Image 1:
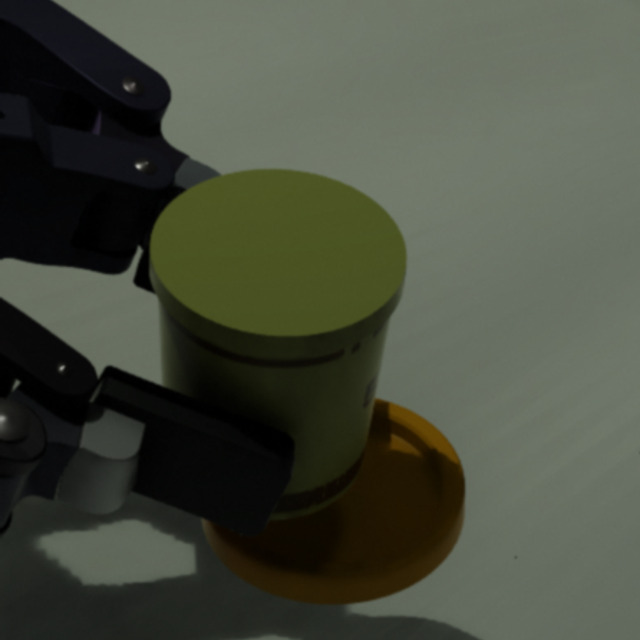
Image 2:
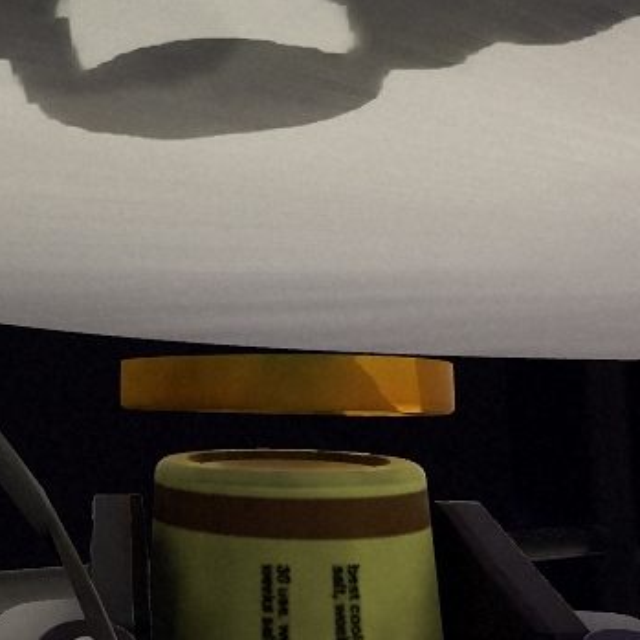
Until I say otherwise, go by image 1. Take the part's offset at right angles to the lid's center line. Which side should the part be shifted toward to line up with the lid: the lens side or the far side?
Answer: the lens side
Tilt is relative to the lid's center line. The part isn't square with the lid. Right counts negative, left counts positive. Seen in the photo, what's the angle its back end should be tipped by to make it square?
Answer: 4°
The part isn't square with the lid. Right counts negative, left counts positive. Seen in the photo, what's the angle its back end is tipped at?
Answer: -4°
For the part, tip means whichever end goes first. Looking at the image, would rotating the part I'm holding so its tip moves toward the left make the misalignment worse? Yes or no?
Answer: Yes
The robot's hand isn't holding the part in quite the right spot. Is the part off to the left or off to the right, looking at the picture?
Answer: It's off to the left.
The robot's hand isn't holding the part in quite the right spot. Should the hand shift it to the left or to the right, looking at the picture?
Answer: It should shift it to the right.
